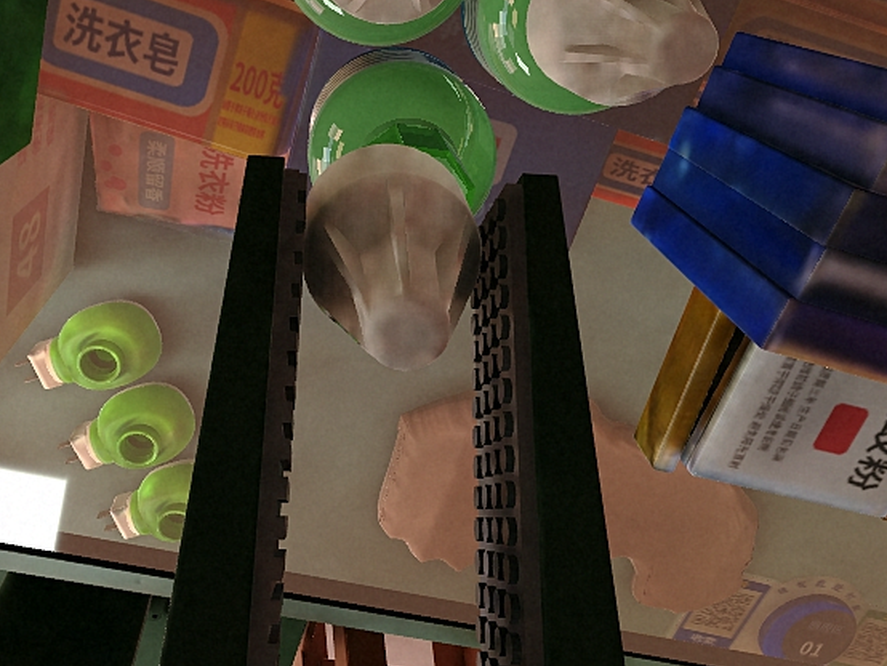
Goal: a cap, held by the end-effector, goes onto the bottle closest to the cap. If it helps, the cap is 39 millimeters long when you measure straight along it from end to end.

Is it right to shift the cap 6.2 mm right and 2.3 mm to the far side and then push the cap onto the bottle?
Yes. It's already straight, so go ahead.
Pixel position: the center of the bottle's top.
[416, 201]
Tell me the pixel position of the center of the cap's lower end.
[385, 224]
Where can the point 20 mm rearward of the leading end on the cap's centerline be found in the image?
[395, 271]
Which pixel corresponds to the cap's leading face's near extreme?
[364, 146]
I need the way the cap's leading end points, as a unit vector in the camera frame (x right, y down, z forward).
[-0.06, -0.35, 0.94]
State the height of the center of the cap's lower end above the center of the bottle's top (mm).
12.8 mm
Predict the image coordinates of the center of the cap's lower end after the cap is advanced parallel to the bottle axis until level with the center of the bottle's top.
[380, 198]
